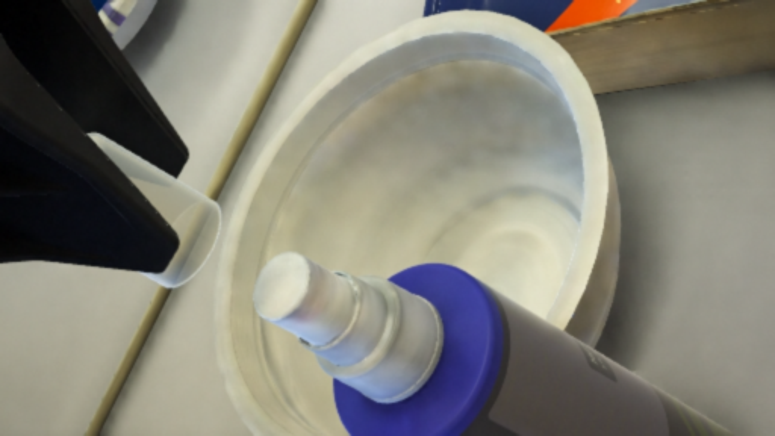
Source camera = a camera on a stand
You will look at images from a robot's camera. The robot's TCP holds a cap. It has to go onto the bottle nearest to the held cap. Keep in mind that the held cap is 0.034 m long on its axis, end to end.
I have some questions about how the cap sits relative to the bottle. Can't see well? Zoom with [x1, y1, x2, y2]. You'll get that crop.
[120, 156, 400, 436]
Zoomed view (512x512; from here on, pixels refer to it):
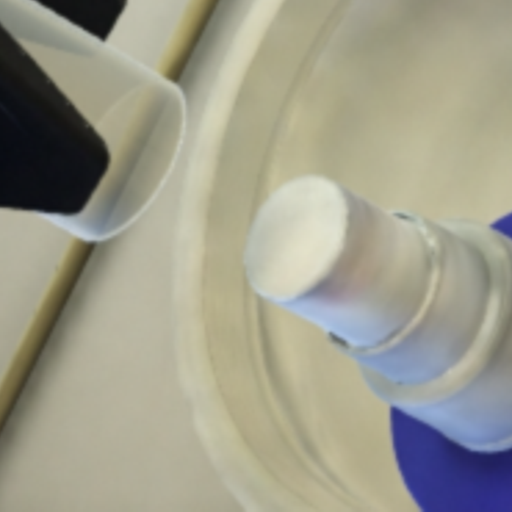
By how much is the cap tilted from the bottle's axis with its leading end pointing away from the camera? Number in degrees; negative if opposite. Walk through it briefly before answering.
If it were straight, the cap would be seen about 50° from end-on
It's seen about 61° from end-on
Its back end leans 61 - 50 = 11° away from the camera, so its leading end points towards the camera
Answer: -11
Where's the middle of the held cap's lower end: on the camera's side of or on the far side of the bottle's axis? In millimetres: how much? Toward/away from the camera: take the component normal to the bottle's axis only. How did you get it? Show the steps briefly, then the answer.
Leading end at (126, 160), bottle at (292, 235)
Gap along the axis ≈ 28.9 mm
Pushed straight on, it lands at (280, 242)
Its miss has a component of 7.5 px away from the camera
Scale that way ≈ 5.29 px/mm
Offset = 7.5 / 5.29 = 1.4 mm
Answer: Far side, 1.4 mm
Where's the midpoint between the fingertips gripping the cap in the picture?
(105, 96)
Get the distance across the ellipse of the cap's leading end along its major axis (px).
181 px
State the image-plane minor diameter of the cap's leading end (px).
88 px
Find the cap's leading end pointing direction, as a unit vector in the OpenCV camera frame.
[0.71, 0.45, 0.55]
